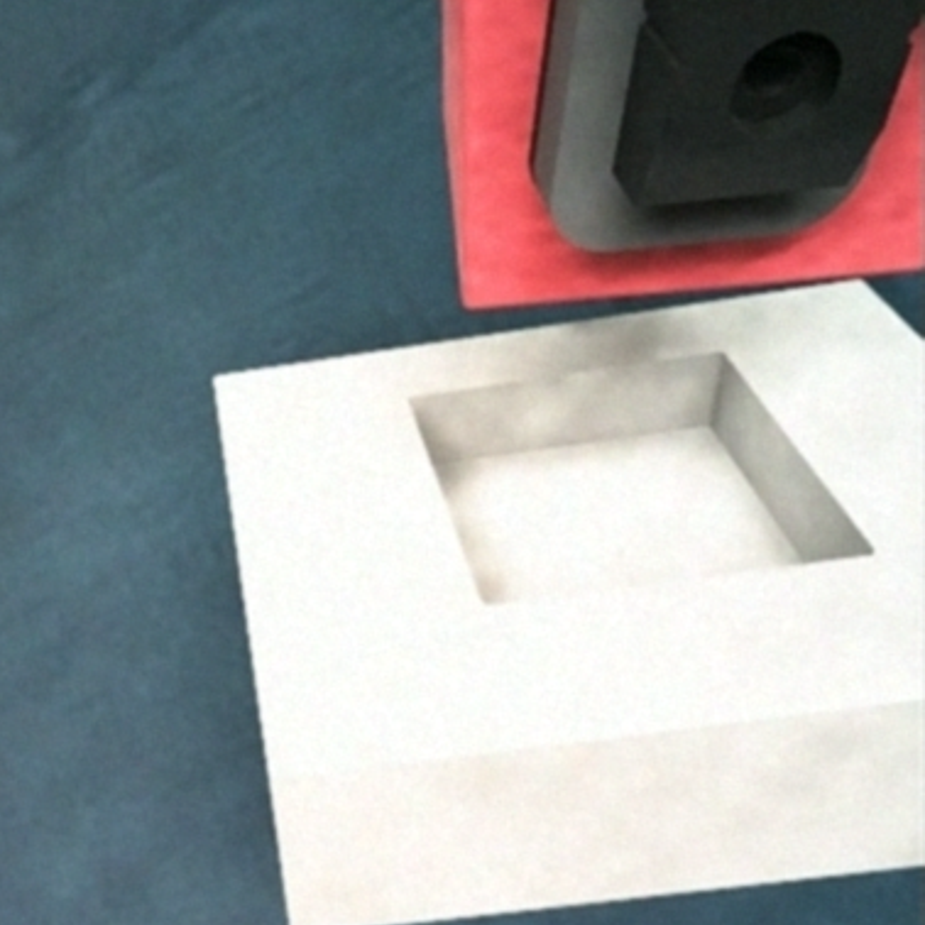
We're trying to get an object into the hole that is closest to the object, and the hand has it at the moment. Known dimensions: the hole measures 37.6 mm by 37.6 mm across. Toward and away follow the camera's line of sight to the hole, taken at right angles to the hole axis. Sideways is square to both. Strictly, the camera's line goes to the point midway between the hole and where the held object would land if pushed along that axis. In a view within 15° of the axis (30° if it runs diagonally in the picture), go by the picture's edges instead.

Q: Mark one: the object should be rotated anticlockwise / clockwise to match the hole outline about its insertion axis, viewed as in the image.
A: anticlockwise
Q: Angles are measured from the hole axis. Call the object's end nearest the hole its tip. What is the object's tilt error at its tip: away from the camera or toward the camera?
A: The tip is off by 4° away from the camera.
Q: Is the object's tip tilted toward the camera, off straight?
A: No.
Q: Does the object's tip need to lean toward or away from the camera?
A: It needs to lean toward the camera.
